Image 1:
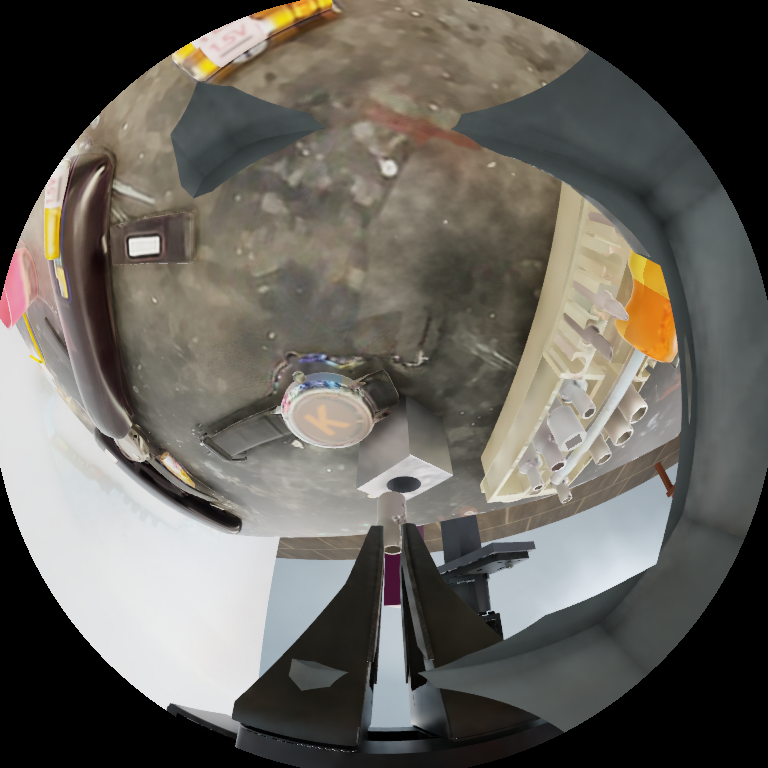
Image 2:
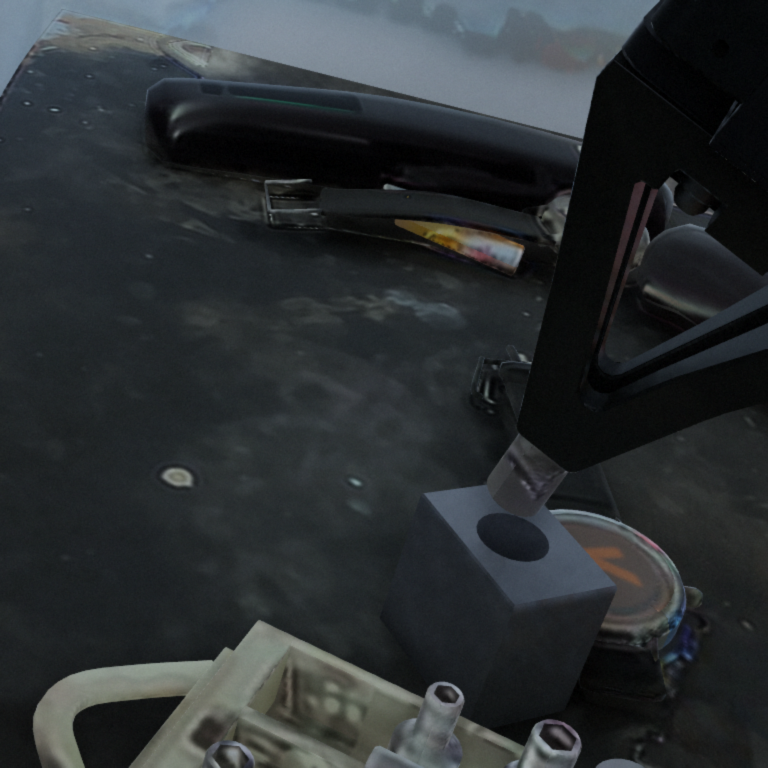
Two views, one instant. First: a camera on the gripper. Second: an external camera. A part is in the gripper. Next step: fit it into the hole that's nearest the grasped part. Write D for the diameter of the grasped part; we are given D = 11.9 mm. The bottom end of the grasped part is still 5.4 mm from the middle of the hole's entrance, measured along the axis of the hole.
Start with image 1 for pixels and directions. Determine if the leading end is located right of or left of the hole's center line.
left
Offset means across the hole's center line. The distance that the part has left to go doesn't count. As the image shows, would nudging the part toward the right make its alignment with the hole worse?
No
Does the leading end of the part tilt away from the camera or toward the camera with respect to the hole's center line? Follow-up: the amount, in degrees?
12.7° away
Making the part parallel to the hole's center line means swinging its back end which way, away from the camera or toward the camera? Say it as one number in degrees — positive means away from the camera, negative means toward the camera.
12.7
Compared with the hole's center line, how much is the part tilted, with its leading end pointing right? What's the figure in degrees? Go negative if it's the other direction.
-0.7
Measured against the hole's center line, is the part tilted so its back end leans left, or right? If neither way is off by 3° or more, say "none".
none
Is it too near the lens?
No
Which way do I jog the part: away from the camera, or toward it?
toward
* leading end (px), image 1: (391, 499)
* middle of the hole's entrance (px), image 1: (403, 485)
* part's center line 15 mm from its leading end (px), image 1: (392, 528)
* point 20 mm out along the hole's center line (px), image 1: (405, 528)
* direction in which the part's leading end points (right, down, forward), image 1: [0.01, -0.44, 0.90]
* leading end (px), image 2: (512, 495)
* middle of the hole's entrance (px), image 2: (512, 536)
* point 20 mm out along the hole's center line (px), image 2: (544, 455)
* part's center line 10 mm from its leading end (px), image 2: (537, 460)
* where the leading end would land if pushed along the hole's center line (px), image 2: (504, 517)
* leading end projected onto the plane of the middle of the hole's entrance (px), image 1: (391, 488)
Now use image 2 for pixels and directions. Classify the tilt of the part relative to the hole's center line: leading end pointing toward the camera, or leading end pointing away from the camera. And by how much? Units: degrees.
1.1° away
